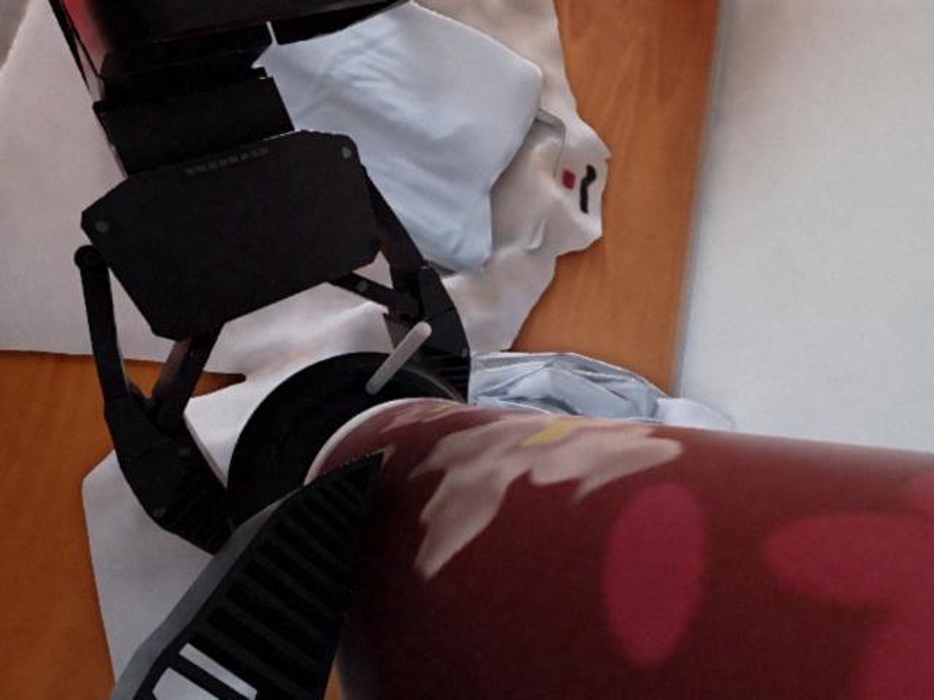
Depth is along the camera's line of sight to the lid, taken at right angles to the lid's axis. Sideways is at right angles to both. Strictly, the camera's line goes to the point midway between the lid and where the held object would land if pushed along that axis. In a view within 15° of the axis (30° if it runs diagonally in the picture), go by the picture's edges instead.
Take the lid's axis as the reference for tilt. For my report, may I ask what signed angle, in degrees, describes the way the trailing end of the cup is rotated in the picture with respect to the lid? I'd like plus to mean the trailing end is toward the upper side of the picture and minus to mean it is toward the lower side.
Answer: -4°
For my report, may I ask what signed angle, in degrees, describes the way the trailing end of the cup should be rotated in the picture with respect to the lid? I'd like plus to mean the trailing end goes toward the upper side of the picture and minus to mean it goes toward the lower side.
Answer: +4°
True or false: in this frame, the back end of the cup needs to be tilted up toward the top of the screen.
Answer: True
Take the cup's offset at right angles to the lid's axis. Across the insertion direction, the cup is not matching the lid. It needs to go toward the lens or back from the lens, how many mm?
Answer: Toward the lens, 4 mm.
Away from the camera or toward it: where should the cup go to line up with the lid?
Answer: Toward it
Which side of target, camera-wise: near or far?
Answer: Far.
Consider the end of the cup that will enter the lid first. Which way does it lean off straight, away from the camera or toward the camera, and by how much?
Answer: Toward the camera, 5°
